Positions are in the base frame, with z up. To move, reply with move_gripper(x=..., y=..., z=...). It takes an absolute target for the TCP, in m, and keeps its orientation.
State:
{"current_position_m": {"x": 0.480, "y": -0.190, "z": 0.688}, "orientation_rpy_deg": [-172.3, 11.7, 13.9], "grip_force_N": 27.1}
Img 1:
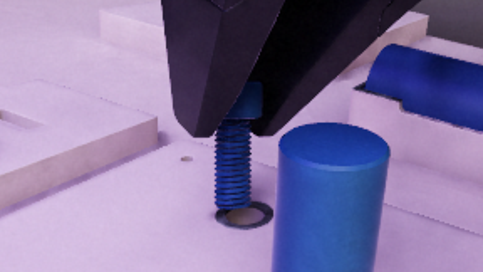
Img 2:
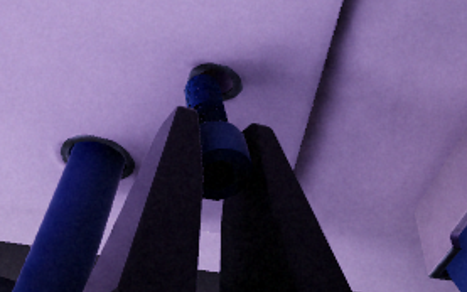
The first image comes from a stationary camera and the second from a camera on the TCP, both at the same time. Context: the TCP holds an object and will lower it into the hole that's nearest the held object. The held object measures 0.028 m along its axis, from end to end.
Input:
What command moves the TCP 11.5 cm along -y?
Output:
move_gripper(x=0.480, y=-0.305, z=0.688)
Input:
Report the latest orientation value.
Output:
[-172.3, 11.7, 13.9]
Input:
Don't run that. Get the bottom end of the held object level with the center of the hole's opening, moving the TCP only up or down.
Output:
move_gripper(x=0.480, y=-0.190, z=0.685)
